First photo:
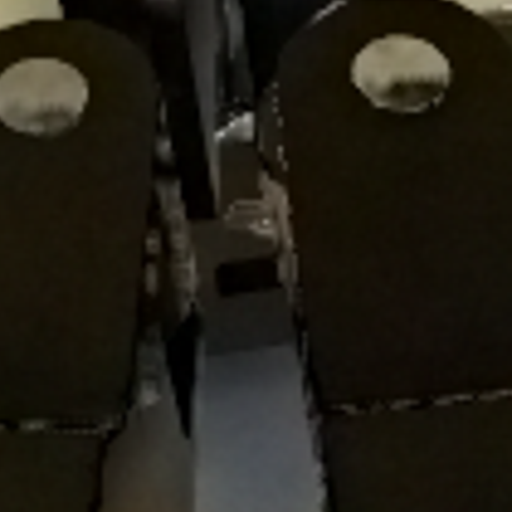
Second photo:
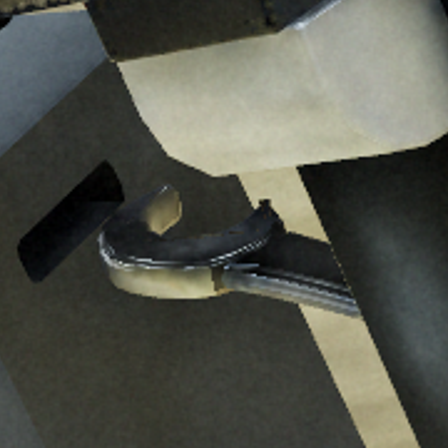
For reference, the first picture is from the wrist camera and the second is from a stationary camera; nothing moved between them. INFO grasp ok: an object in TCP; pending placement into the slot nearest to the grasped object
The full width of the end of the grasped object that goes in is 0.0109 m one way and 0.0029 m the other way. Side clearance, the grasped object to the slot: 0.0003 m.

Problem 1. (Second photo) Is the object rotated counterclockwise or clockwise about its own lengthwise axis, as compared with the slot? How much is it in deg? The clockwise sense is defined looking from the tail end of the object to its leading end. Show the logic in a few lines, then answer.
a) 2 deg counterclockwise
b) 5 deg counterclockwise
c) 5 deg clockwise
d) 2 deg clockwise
Across its leading end, its midline runs from [116, 204] to [125, 239]
Matched to the slot, that would run from [116, 205] to [126, 238]
So it's rolled about 2° clockwise
Answer: d

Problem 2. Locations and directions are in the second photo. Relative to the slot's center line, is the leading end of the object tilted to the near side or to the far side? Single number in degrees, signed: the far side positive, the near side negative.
-4

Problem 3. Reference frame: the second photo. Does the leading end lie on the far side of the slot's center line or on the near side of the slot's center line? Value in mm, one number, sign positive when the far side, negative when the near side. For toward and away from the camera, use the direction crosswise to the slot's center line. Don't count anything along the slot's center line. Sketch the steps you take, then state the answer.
The second photo: leading end at [121, 222], slot at [71, 221]
The first photo: leading end at [278, 231], slot at [285, 269]
Let g be the gap along the axis, d the offset away from the second photo's camera, and s the offset downward in the second photo
s ≈ 0.1 mm
In the second photo it looks 3.5 mm out along the axis: 0.71 g + 0.71 d = 3.5
In the first photo it looks 0.1 mm across the axis (right is positive): -0.81 d + 0.58 s = 0.1
Solving: g = 5.0 mm, d = -0.1 mm
Answer: -0.1

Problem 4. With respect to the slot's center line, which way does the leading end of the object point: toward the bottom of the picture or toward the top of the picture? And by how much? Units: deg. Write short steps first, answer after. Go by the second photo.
Leading end at [121, 222]
10 mm back along its center line: [228, 251]
If it were straight, that would be at [224, 218]
The difference has a component of 33.4 px toward the bottom of the picture
At about 14.47 px/mm, that's 33.4 / 14.47 = 2.3 mm
Its tail end leans asin(2.3 / 10) = 13° that way, so its leading end points toward the top of the picture
Answer: 13 deg up
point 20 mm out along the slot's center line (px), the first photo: [250, 108]
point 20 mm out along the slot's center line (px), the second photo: [277, 214]
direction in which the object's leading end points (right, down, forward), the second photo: [-0.75, -0.24, 0.62]
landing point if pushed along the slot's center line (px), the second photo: [70, 223]
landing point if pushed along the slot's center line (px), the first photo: [286, 268]
